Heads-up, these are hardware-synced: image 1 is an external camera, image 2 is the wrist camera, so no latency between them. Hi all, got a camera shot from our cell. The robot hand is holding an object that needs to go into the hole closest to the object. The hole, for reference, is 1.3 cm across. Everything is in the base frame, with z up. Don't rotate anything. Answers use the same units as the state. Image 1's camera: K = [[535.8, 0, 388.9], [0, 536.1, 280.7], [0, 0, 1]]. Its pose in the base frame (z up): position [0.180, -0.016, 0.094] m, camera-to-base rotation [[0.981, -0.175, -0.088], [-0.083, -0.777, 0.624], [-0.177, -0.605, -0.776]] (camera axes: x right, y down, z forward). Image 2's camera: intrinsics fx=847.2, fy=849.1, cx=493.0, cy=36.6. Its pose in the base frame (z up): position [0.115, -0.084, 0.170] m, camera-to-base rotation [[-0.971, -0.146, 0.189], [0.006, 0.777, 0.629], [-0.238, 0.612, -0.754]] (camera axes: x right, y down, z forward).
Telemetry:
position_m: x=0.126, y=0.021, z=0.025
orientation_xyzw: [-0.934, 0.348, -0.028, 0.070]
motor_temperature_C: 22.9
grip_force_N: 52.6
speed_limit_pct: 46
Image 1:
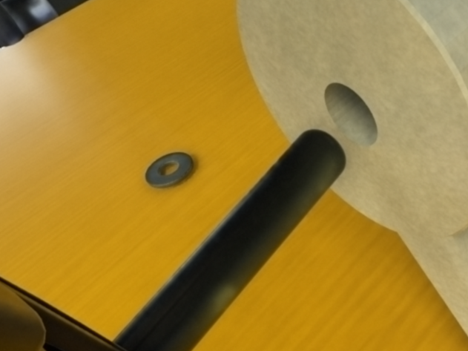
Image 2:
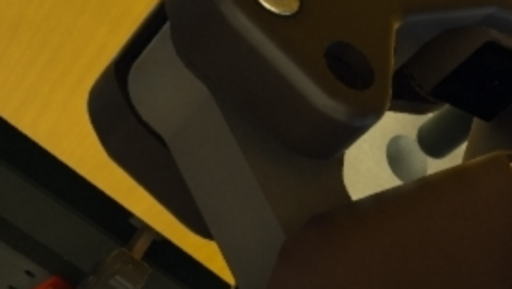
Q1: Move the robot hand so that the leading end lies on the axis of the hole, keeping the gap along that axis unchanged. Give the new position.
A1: x=0.127, y=0.020, z=0.028
